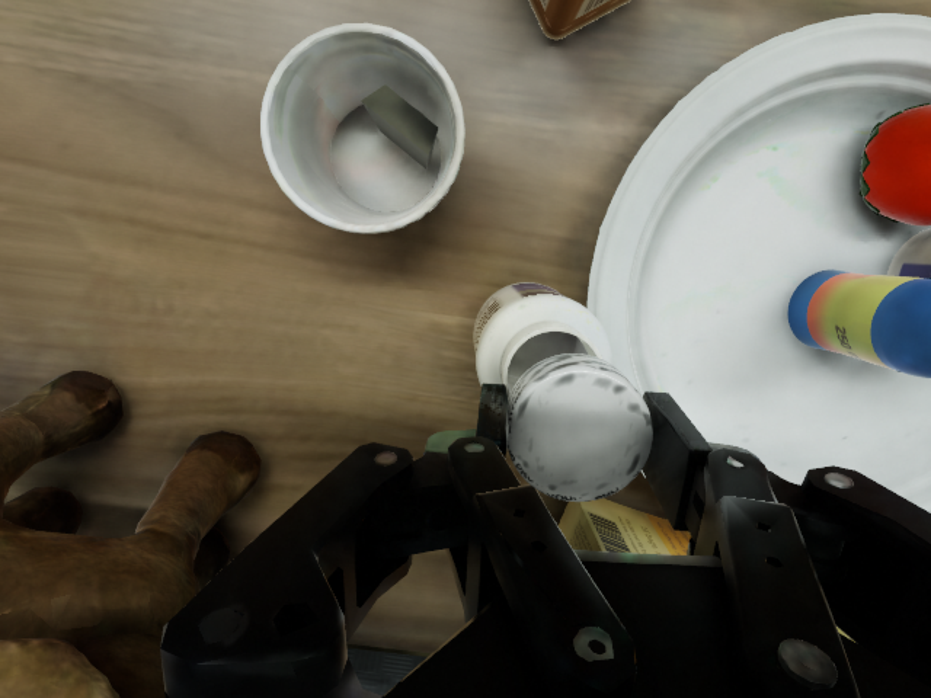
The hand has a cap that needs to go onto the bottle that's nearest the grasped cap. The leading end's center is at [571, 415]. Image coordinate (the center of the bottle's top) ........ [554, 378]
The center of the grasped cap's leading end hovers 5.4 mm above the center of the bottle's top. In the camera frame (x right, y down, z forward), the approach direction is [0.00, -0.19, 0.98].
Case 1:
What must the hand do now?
Tilt the cap's tail end 3° to the right and 2° toward the top of the picture, pivoting on its leading end. Shift the cap 4.5 mm to the left and 10.0 mm toward the top of the picture. Then push it straight on.
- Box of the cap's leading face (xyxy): [505, 352, 637, 474]
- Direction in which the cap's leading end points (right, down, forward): [0.05, -0.23, 0.97]
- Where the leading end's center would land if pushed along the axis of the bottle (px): [567, 409]
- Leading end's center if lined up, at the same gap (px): [557, 382]
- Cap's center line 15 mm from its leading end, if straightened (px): [581, 431]
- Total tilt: 4°
